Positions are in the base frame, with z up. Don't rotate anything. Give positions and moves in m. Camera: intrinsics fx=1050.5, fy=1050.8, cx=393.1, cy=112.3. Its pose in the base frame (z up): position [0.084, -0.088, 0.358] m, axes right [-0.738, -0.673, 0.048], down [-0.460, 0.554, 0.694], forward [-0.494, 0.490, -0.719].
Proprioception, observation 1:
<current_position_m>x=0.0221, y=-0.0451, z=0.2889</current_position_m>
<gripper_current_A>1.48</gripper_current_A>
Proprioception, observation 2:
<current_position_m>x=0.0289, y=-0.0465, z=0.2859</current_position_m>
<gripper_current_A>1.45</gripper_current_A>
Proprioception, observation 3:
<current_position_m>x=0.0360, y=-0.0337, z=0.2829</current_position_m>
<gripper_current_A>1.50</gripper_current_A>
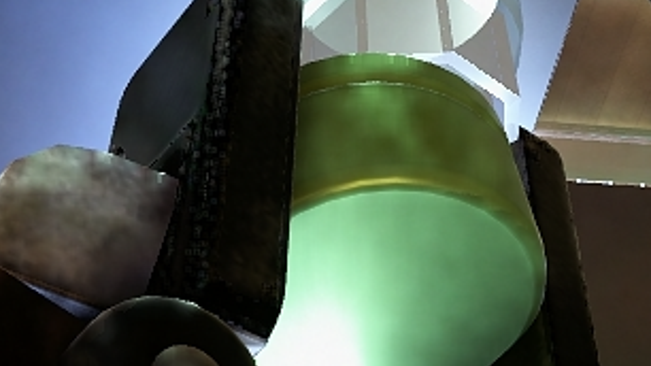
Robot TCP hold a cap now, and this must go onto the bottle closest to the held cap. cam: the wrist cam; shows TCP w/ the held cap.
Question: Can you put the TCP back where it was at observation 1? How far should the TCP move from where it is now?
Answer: x=-0.0139, y=-0.0114, z=0.0060

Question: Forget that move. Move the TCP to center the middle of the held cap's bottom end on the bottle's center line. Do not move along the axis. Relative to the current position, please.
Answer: x=-0.0038, y=-0.0028, z=0.0000

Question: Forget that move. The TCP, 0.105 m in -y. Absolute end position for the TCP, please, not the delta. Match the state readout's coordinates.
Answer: x=0.0360, y=-0.1387, z=0.2829
